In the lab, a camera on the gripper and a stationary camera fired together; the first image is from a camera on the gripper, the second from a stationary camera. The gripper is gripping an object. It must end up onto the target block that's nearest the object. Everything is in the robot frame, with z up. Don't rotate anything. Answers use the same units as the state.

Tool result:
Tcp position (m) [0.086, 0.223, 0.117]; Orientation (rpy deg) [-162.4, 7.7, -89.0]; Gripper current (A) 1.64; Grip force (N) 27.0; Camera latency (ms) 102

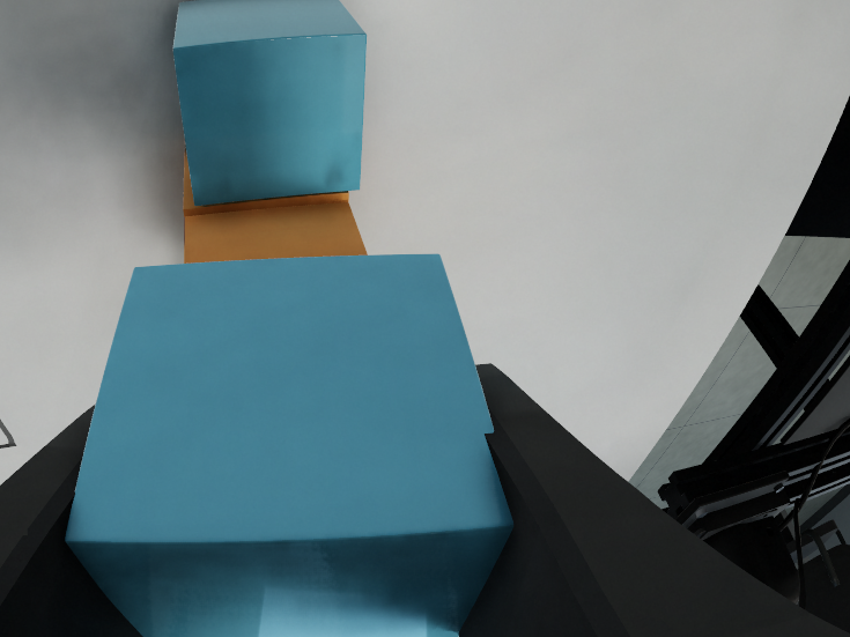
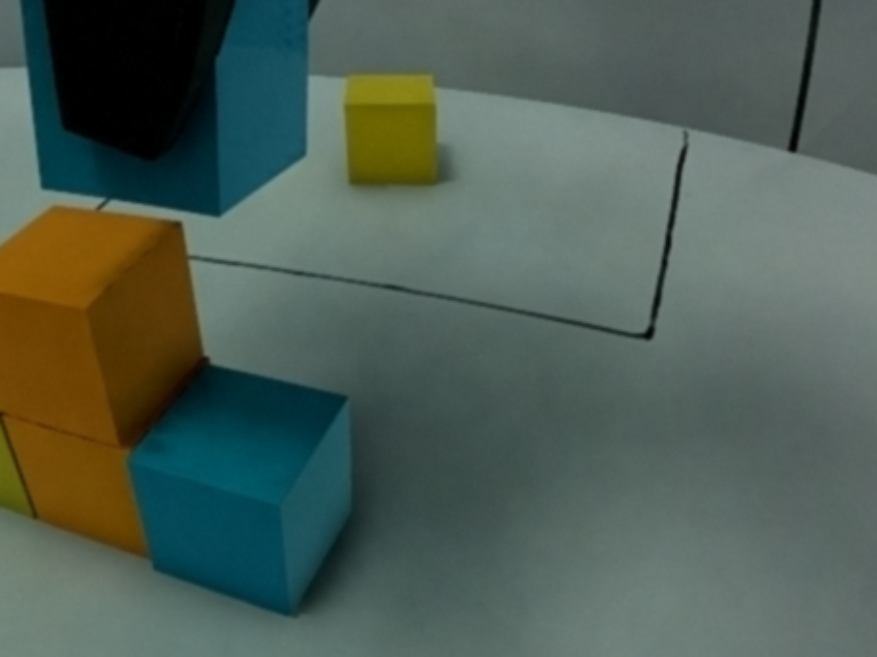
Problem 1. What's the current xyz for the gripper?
[0.086, 0.223, 0.117]
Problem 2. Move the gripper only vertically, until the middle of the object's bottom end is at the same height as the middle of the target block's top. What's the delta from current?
[0.000, 0.000, -0.063]
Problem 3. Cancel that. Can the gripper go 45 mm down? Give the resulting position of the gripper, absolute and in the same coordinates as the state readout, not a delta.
[0.086, 0.223, 0.072]
